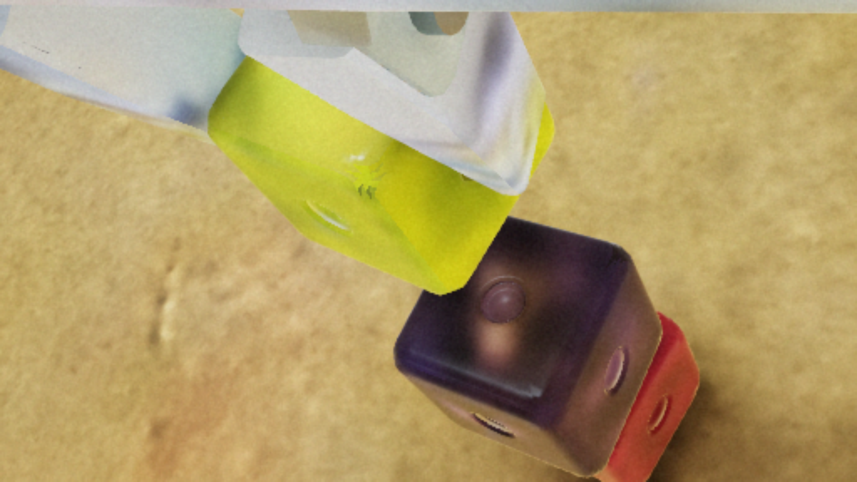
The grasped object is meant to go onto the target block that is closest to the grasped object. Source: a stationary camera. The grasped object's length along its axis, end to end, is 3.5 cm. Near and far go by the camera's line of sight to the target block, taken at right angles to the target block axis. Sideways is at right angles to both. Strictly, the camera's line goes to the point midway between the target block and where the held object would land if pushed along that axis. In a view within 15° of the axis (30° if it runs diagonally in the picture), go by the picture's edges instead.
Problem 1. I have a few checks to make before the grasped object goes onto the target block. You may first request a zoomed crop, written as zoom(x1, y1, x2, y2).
zoom(340, 22, 800, 482)
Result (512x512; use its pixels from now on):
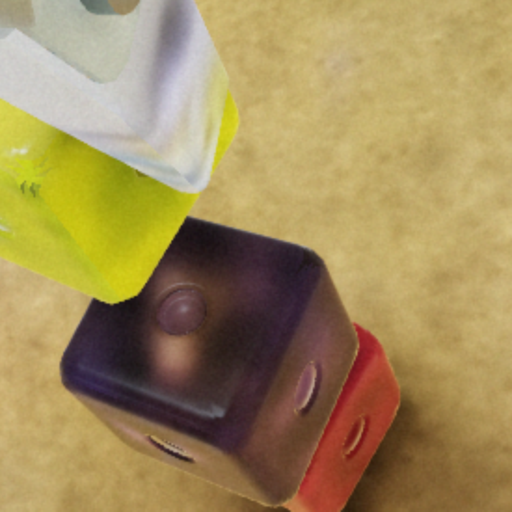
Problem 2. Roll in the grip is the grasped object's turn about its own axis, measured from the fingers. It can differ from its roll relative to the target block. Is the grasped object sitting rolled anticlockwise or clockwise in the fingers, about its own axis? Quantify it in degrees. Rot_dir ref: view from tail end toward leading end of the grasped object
Clockwise, 12.0°
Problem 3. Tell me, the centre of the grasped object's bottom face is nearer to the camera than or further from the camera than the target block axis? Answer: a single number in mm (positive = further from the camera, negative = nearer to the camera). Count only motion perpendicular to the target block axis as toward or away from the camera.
14.0
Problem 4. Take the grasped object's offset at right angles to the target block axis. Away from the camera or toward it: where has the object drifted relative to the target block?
Away from it
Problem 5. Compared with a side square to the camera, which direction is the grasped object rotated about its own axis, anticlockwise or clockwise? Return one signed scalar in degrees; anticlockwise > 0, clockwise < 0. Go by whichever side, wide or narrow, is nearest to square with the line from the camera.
29.0
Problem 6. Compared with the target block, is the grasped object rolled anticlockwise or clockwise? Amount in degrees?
Clockwise, 4.4°
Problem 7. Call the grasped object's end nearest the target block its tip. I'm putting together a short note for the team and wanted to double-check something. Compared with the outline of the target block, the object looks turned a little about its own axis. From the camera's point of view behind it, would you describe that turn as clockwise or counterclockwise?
Clockwise
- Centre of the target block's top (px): [180, 310]
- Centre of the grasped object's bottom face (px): [100, 184]
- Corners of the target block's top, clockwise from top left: [139, 200], [319, 246], [229, 441], [48, 372]
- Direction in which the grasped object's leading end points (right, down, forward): [0.37, 0.50, 0.78]
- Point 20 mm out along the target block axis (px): [136, 249]
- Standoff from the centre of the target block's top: 20.3 mm
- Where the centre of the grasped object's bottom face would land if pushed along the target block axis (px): [146, 249]
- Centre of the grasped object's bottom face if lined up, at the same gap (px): [135, 248]
